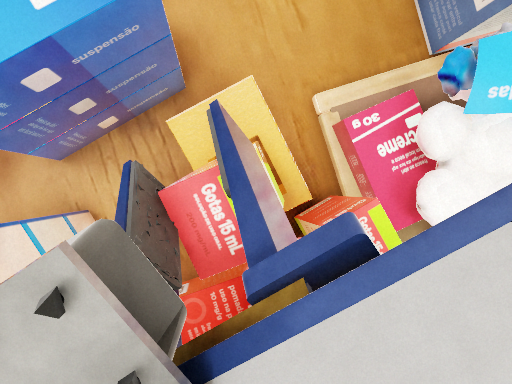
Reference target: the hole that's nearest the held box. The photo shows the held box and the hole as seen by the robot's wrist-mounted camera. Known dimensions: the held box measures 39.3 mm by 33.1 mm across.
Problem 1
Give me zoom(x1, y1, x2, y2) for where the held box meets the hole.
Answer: zoom(90, 60, 320, 290)
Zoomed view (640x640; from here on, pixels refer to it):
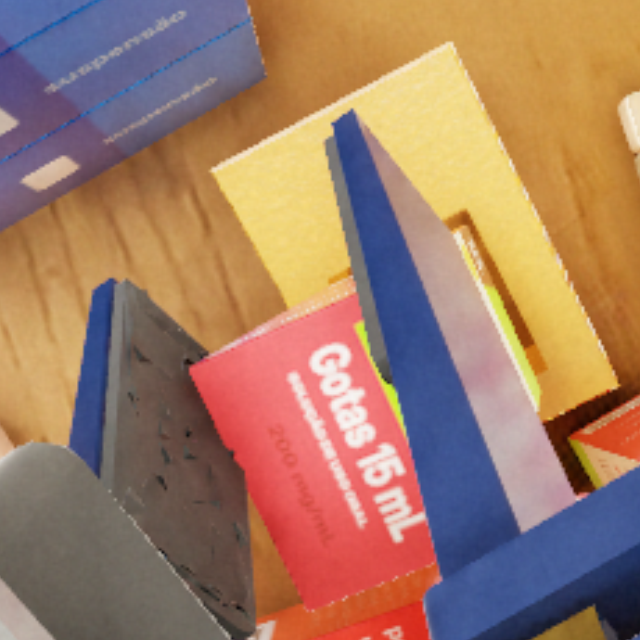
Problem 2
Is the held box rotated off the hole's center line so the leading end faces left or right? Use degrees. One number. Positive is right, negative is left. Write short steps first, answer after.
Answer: Leading end at (434, 339)
50 mm back along its center line: (396, 390)
If it were straight, that would be at (426, 415)
The difference has a component of 30.6 px left
At about 5.82 px/mm, that's 30.6 / 5.82 = 5.3 mm
Its rear end leans asin(5.3 / 50) = 6° that way, so its leading end points right
=> +6
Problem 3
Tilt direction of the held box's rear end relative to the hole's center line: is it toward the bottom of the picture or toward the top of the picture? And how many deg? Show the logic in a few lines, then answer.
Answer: Leading end at (434, 339)
50 mm back along its center line: (396, 390)
If it were straight, that would be at (426, 415)
The difference has a component of 23.5 px toward the top of the picture
At about 5.53 px/mm, that's 23.5 / 5.53 = 4.2 mm
Its rear end leans asin(4.2 / 50) = 5° that way, so its leading end points toward the bottom of the picture
=> 5° up
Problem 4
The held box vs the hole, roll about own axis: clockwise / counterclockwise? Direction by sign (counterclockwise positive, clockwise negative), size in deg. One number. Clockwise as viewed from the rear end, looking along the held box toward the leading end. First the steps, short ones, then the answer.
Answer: Across its leading end, its midline runs from (396, 255) to (472, 420)
Matched to the hole, that would run from (392, 257) to (475, 419)
So it's rolled about 3° clockwise
=> -3
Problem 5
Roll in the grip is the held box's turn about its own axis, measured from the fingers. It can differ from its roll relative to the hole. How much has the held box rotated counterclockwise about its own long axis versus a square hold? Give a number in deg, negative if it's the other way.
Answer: -9
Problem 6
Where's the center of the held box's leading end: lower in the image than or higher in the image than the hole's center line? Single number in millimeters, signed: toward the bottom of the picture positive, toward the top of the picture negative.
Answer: +1.5
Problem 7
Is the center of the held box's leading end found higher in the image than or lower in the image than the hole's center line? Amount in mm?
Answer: 1.5 mm lower
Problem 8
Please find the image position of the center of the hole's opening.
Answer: (438, 325)
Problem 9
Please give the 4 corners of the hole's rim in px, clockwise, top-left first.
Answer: (325, 279), (466, 207), (549, 369), (413, 435)
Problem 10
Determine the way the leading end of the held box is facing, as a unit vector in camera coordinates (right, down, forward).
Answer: [0.11, -0.20, 0.97]
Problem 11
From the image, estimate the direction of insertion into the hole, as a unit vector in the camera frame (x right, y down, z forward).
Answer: [0.00, -0.29, 0.96]
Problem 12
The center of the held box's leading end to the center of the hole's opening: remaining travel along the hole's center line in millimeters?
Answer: Unclear when looking along the axis: roughly 0 to 21 mm. A side view would settle it.
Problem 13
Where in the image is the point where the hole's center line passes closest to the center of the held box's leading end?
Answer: (438, 332)
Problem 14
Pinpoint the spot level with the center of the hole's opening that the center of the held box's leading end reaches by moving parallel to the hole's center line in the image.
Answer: (435, 331)
